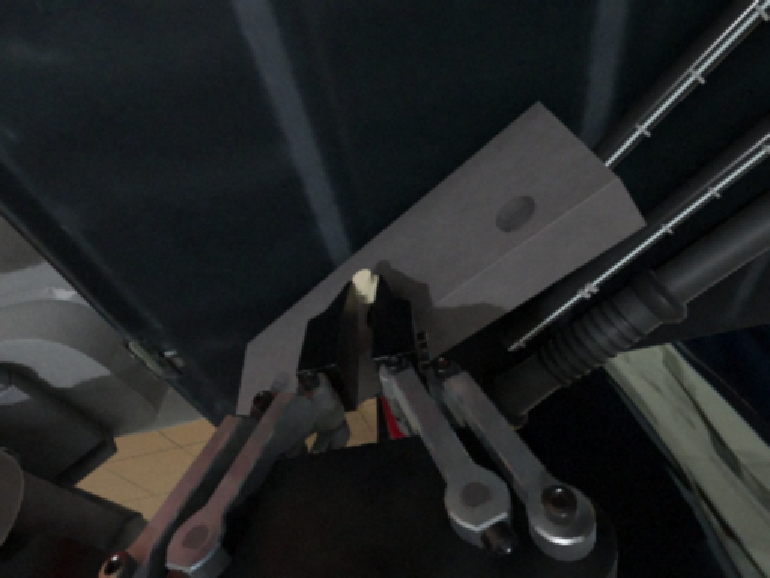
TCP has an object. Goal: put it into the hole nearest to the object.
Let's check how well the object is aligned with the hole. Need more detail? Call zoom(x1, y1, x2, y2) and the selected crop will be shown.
zoom(300, 220, 460, 380)
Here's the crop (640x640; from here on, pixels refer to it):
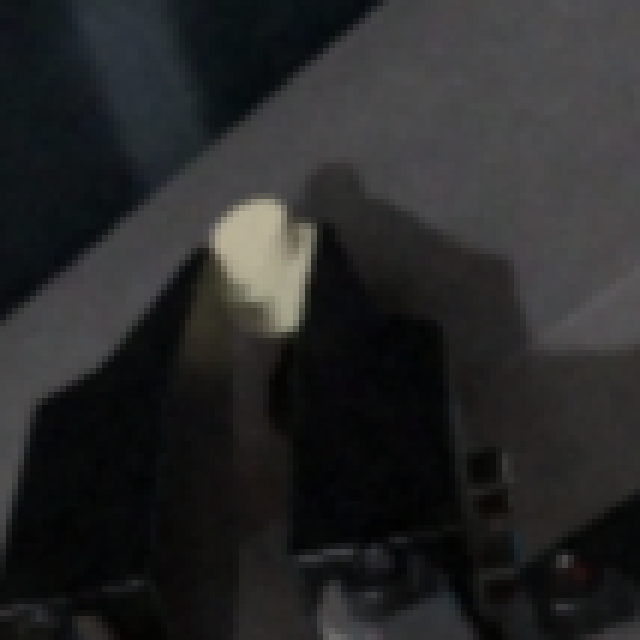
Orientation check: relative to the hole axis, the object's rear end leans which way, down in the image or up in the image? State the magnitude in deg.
Up, 21°
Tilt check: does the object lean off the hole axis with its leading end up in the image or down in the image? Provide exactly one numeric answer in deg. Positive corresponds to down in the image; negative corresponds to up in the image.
21
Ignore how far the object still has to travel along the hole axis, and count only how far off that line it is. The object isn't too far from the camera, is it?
No, it isn't.
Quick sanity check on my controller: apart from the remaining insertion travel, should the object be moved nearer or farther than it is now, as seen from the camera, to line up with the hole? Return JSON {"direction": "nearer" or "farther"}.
{"direction": "farther"}
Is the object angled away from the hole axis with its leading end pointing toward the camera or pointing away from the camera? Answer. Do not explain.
Away
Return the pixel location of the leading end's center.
[286, 298]
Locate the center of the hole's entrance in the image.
[318, 371]
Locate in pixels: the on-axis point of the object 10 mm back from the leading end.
[248, 227]
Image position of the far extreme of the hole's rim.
[285, 348]
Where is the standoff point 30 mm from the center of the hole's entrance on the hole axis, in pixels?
[110, 231]
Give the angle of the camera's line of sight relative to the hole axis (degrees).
55°
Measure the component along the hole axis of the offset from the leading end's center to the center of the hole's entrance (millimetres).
9.8 mm
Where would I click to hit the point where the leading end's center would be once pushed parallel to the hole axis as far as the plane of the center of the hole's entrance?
[349, 342]
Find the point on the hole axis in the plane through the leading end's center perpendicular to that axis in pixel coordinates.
[255, 329]
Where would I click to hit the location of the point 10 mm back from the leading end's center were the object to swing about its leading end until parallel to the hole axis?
[217, 250]
